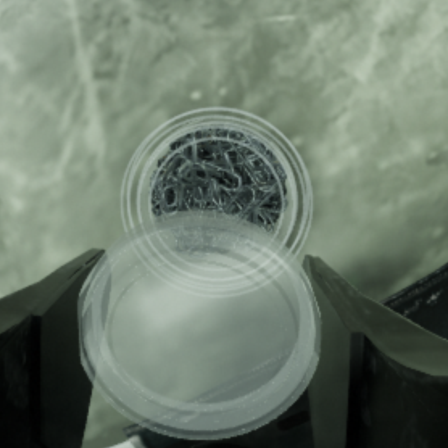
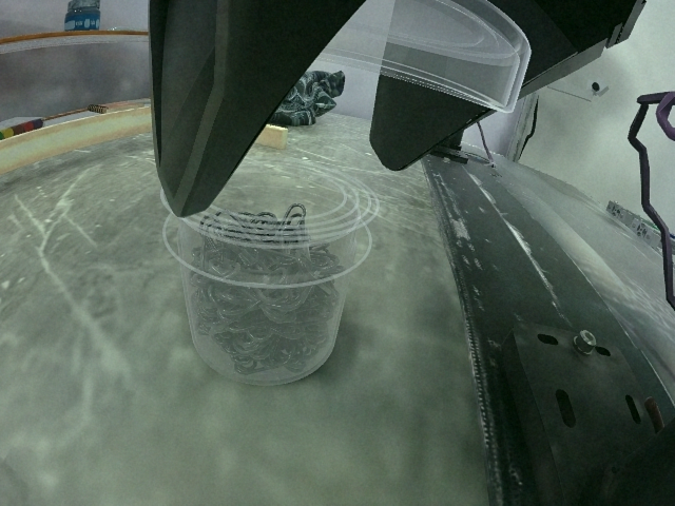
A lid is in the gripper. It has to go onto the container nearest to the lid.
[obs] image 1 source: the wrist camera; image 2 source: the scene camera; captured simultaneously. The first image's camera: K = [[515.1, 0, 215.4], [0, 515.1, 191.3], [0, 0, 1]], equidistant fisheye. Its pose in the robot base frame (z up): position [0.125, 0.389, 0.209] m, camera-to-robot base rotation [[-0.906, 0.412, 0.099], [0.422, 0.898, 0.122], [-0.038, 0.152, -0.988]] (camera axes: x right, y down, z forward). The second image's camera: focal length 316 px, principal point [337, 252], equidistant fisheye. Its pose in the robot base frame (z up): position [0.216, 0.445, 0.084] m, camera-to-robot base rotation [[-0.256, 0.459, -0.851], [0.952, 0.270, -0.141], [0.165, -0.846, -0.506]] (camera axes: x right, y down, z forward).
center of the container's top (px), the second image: [271, 183]
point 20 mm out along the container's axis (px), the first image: [213, 219]
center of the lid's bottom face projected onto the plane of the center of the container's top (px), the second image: [329, 219]
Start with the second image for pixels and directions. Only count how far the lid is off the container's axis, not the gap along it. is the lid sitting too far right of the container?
yes
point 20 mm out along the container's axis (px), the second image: [279, 110]
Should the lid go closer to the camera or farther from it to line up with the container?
Farther
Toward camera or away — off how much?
19 mm toward the camera.
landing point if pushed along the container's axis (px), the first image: [206, 280]
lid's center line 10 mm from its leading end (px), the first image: [196, 340]
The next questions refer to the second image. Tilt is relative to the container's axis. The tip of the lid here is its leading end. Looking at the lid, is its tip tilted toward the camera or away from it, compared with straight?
away
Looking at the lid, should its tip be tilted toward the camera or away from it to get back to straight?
toward
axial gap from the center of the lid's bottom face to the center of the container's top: 33 mm
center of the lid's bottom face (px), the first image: [199, 321]
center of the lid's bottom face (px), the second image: [357, 66]
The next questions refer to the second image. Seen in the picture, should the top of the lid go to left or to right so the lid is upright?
left
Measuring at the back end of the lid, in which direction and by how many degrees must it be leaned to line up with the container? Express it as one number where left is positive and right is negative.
+3°
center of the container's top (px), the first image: [215, 206]
